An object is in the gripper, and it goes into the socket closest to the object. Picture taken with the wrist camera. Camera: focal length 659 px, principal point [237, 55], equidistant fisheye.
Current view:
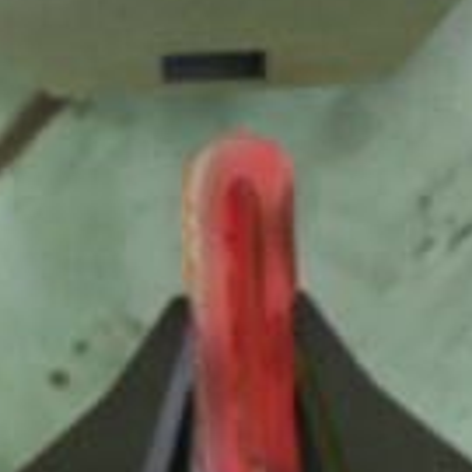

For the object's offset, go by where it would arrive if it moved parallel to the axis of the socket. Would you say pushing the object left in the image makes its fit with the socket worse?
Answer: No
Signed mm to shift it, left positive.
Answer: 3 mm
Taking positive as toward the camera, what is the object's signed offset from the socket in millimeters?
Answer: -8 mm
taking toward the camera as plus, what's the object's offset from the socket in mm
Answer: -8 mm
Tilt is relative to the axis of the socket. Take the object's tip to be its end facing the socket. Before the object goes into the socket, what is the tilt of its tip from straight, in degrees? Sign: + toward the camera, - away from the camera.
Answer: +5°
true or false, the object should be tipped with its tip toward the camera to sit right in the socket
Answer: false
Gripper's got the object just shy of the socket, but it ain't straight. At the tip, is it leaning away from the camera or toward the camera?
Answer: Toward
